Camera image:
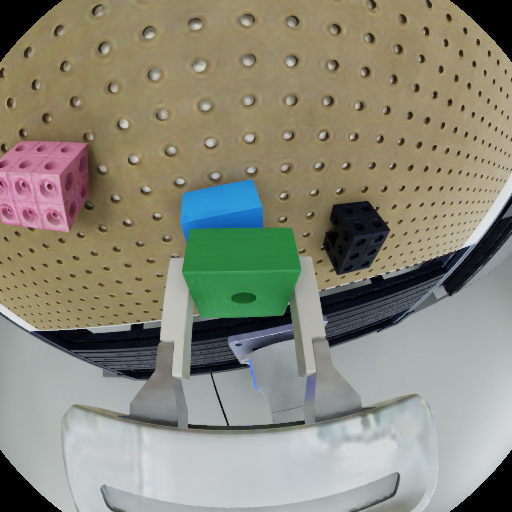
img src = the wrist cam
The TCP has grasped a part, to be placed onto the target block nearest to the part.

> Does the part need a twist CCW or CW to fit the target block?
It needs a 5.5° twist CCW.
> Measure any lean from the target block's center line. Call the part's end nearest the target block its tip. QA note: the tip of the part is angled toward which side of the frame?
Right
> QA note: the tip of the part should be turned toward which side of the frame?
Left
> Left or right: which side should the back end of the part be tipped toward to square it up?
Right
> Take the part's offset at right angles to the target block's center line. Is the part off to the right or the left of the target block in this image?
The right
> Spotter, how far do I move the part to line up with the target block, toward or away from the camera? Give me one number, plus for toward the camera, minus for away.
+3.9 mm
